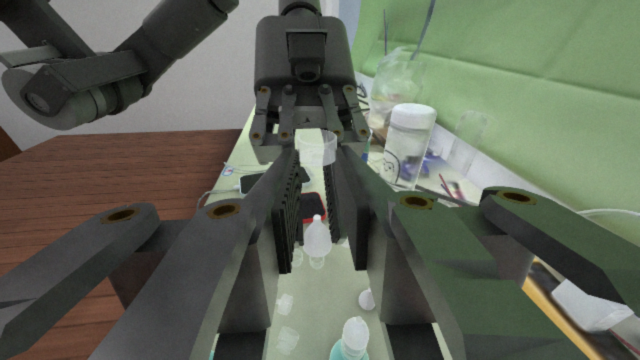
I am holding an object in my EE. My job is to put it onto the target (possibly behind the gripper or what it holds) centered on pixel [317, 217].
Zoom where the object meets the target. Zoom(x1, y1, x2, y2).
zoom(240, 110, 380, 250)
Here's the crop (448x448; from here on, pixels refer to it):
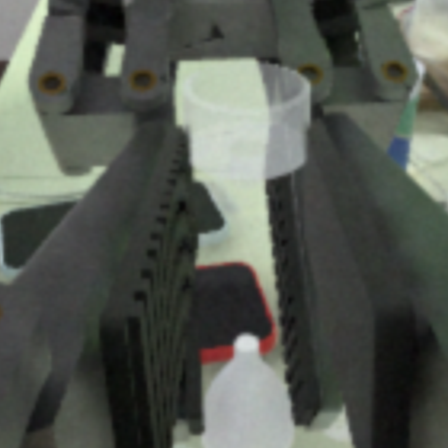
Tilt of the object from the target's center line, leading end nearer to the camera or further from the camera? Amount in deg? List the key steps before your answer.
If it were straight, the object would be seen about 59° from end-on
It's seen about 59° from end-on
Its upper end leans 59 - 59 = 0°
=> 0°
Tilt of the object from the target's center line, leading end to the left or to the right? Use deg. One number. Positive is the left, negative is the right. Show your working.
Leading end at [247, 180]
10 mm back along its center line: [246, 125]
If it were straight, that would be at [247, 125]
The difference has a component of 0.2 px to the left
At about 6.41 px/mm, that's 0.2 / 6.41 = 0.0 mm
Its upper end leans asin(0.0 / 10) = 0° that way
=> 0
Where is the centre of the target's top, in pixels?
[247, 342]
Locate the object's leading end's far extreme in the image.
[247, 172]
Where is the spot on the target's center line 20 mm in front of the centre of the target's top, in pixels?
[247, 258]
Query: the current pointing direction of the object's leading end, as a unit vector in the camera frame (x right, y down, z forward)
[0.00, 0.82, 0.57]
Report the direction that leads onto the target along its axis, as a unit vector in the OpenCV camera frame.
[-0.01, 0.83, 0.56]
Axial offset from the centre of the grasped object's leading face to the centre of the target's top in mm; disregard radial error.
34.8 mm
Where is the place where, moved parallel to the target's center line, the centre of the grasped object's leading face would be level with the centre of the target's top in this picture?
[247, 336]
